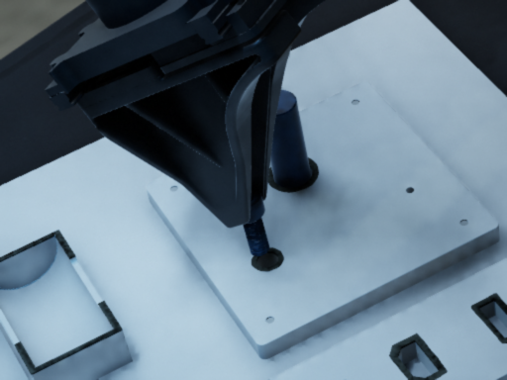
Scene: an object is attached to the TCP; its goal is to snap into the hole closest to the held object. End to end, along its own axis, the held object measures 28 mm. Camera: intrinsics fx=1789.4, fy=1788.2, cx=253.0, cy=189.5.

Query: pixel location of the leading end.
x=260, y=250
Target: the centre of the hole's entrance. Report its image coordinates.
x=267, y=259
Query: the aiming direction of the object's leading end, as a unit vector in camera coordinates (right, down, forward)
[0.21, 0.76, 0.61]
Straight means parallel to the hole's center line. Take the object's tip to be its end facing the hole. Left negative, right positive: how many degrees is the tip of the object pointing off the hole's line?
2°
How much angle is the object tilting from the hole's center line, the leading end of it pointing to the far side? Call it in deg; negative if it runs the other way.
-7
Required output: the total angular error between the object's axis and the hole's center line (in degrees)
7
